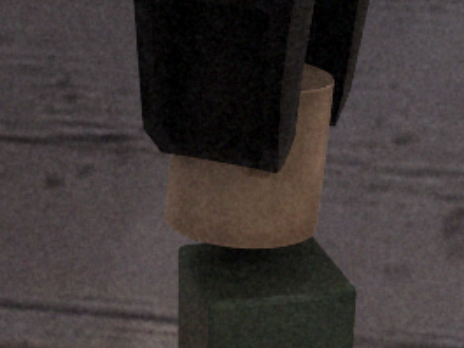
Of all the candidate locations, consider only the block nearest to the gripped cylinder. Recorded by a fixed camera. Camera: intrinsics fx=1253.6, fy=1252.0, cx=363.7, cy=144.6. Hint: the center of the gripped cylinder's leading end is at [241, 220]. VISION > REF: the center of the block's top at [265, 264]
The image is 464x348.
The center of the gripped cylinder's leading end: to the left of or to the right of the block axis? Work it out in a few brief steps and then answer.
Leading end at [241, 220], block at [265, 264]
Gap along the axis ≈ 10.0 mm
Pushed straight on, it lands at [239, 269]
Its miss has a component of 25.3 px to the left
Scale that way ≈ 5.32 px/mm
Offset = 25.3 / 5.32 = 4.8 mm
Final answer: left

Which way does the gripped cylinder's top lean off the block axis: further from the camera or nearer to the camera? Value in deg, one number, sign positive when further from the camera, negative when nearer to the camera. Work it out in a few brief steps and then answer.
If it were straight, the gripped cylinder would be seen about 67° from end-on
It's seen about 70° from end-on
Its top leans 70 - 67 = 3° further from the camera, so its leading end points nearer to the camera
Final answer: 3

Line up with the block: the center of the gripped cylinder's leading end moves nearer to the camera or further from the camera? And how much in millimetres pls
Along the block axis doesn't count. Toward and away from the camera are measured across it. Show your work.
Leading end at [241, 220], block at [265, 264]
Gap along the axis ≈ 10.0 mm
Pushed straight on, it lands at [239, 269]
Its miss has a component of 6.1 px nearer to the camera
Scale that way ≈ 2.26 px/mm
Offset = 6.1 / 2.26 = 2.7 mm
Final answer: further, 2.7 mm
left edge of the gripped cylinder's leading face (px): [163, 214]
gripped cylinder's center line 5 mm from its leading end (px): [243, 195]
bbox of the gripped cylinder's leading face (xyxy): [164, 195, 317, 248]
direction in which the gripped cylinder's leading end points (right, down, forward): [-0.11, 0.96, 0.27]
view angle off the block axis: 65°
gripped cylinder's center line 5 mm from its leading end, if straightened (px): [242, 195]
